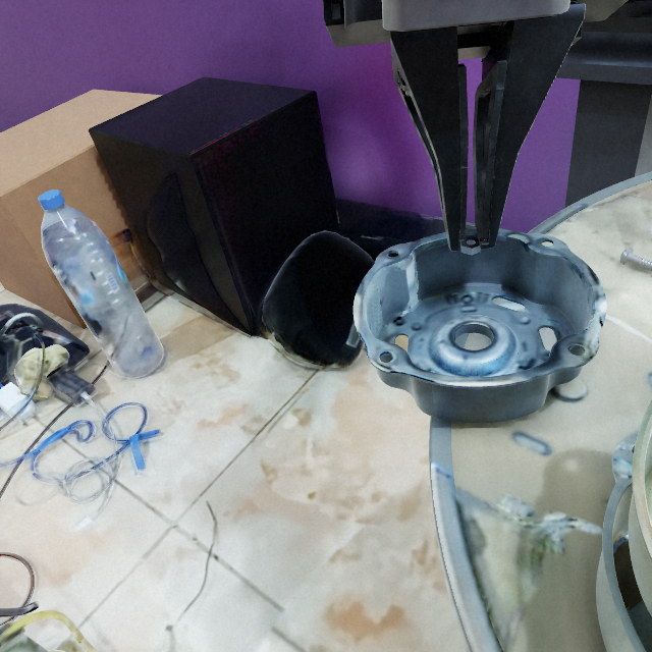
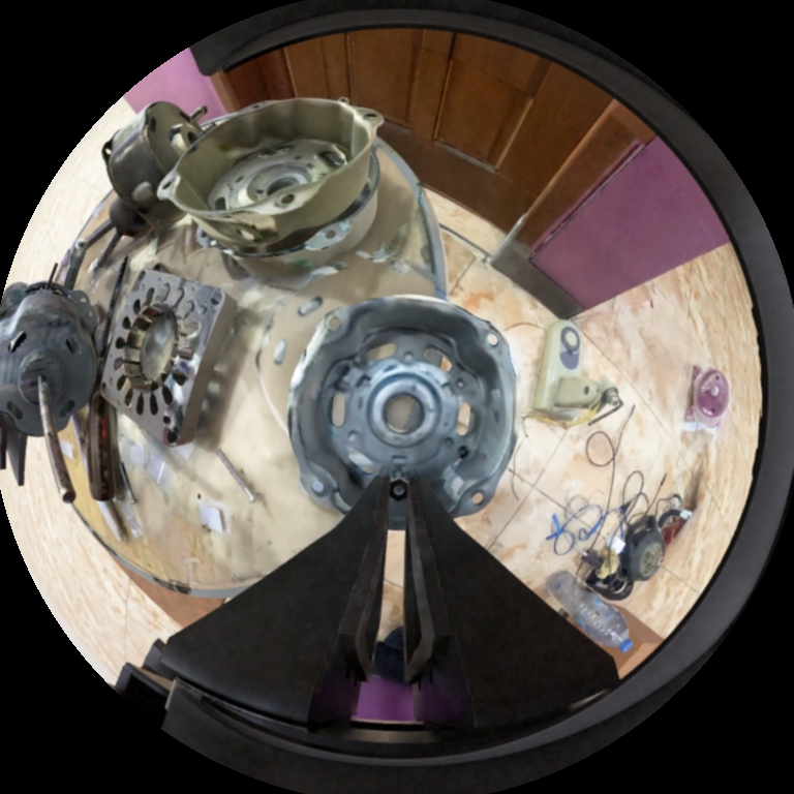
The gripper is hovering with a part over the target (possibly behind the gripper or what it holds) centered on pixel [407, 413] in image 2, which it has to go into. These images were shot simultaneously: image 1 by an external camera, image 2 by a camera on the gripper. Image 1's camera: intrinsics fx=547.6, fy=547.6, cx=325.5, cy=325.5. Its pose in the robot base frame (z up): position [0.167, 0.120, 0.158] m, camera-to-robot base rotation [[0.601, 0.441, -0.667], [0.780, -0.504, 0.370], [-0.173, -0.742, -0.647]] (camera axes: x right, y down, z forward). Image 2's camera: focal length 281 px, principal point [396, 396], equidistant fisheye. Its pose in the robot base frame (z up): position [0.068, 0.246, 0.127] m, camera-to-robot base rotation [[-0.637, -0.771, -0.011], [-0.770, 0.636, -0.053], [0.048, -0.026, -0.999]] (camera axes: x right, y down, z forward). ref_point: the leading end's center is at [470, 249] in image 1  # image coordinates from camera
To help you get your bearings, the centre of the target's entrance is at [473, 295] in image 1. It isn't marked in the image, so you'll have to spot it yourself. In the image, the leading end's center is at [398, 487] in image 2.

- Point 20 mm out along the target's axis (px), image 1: [473, 250]
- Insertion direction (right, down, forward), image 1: [0.17, 0.74, 0.65]
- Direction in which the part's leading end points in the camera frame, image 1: [0.11, 0.75, 0.65]
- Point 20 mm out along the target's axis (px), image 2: [413, 416]
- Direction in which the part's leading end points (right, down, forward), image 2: [0.02, 0.03, 1.00]
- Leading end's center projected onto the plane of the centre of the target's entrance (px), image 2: [398, 485]
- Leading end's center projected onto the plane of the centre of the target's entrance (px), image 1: [470, 254]
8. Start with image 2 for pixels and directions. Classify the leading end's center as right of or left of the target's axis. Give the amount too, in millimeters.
3.2 mm left
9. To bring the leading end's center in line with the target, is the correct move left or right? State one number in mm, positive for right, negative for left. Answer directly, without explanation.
3.2
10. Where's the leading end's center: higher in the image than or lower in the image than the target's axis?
Lower
